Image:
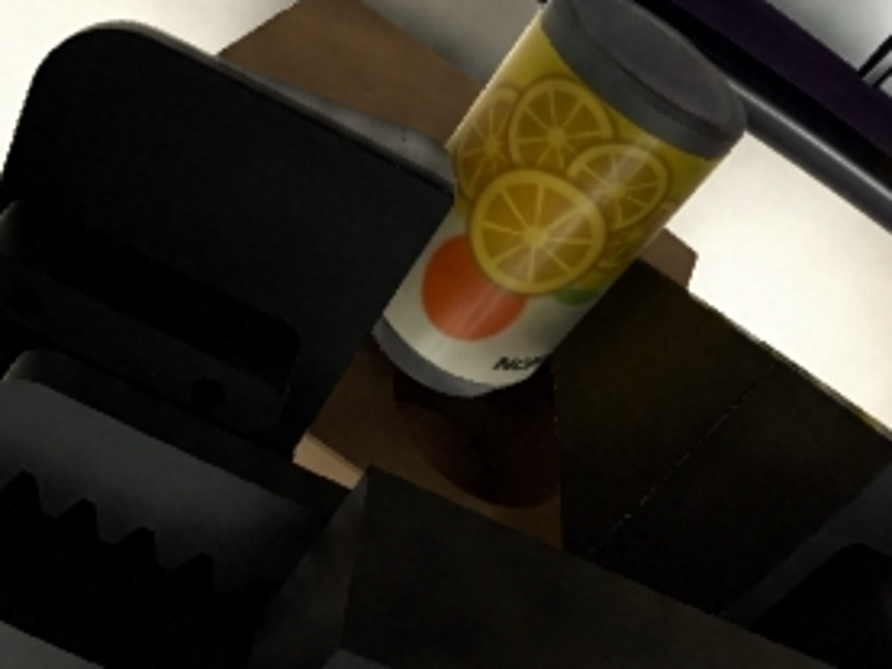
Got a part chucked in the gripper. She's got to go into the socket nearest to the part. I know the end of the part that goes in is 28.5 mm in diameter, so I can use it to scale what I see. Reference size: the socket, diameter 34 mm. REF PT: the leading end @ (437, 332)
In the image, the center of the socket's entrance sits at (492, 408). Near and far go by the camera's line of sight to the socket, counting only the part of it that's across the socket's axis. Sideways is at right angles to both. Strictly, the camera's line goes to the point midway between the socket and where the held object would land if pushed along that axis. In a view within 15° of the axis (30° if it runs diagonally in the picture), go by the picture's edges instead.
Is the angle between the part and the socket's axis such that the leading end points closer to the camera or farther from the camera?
Closer

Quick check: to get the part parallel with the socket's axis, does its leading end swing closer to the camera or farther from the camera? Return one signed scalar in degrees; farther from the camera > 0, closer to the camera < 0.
4.9

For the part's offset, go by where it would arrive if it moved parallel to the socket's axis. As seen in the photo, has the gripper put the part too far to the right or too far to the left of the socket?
It has put it too far to the left.

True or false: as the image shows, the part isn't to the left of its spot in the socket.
False

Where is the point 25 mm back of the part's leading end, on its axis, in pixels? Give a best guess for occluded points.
(531, 213)

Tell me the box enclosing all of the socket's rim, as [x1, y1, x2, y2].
[392, 318, 582, 508]

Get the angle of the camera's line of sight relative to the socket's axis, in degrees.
46.4

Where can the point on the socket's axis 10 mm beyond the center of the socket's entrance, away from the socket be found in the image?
(527, 373)

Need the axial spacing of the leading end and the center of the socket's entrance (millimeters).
7.2

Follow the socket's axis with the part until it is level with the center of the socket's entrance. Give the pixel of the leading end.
(414, 359)

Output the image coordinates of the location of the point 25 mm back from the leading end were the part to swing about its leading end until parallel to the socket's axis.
(528, 222)
